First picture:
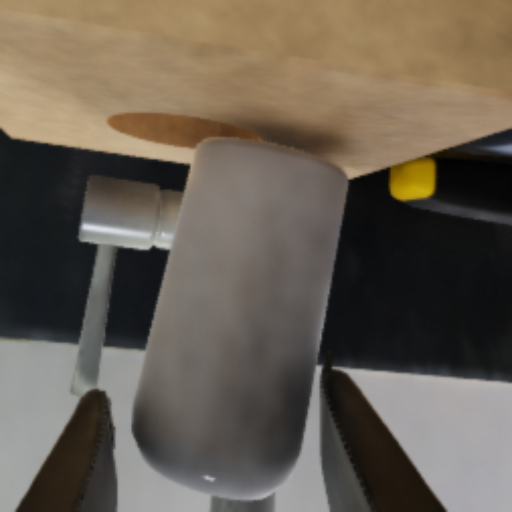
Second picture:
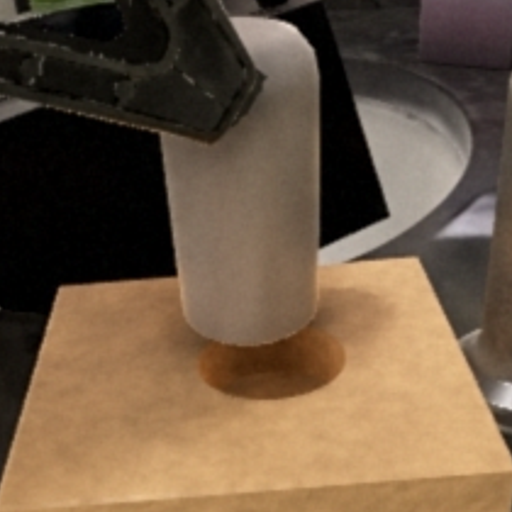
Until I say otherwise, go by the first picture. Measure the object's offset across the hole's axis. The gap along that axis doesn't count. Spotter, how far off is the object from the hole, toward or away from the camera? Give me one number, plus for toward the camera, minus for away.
+1 mm

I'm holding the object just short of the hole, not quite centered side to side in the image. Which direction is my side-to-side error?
Rightward.

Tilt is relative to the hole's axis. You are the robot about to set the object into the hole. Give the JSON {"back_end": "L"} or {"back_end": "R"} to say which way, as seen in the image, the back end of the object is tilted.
{"back_end": "L"}

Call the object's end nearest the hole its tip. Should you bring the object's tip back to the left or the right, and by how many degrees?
The left, 6°

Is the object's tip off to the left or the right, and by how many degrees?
The right, 6°
